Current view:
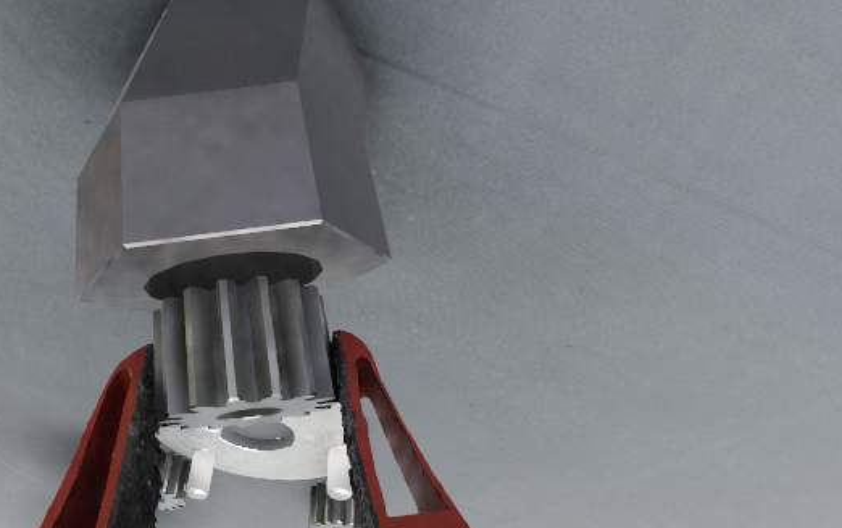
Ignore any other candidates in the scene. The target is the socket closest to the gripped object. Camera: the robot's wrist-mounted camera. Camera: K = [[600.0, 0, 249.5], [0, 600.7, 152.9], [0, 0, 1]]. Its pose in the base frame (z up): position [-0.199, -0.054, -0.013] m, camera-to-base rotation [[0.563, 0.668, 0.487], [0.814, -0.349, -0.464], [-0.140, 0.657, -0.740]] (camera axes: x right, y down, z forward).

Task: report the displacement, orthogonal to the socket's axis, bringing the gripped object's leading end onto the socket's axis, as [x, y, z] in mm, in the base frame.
[-5.2, 3.6, 2.5]
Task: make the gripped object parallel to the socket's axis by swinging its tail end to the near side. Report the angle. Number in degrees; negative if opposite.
-4
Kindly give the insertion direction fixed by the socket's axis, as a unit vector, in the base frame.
[-0.43, 0.00, -0.90]
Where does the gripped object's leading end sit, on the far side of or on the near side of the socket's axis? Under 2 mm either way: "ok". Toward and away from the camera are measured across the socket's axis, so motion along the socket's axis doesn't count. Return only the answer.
far side
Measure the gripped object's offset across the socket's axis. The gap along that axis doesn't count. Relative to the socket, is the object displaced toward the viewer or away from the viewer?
Away from the viewer
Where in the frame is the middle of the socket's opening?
(234, 281)
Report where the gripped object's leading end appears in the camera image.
(238, 306)
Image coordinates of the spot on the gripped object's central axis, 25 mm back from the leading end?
(249, 412)
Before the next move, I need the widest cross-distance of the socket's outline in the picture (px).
178 px
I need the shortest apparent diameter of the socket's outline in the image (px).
49 px
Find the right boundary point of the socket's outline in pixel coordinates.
(322, 270)
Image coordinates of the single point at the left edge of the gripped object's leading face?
(153, 315)
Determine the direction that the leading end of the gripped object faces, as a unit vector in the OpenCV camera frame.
[-0.11, -0.85, 0.52]
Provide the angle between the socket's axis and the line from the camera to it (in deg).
75 deg
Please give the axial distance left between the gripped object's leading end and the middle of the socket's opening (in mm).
4.5 mm
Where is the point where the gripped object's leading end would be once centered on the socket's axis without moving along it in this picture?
(236, 299)
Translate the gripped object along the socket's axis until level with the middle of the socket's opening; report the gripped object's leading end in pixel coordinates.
(236, 288)
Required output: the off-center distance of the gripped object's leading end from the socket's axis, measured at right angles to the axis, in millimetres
6.8 mm
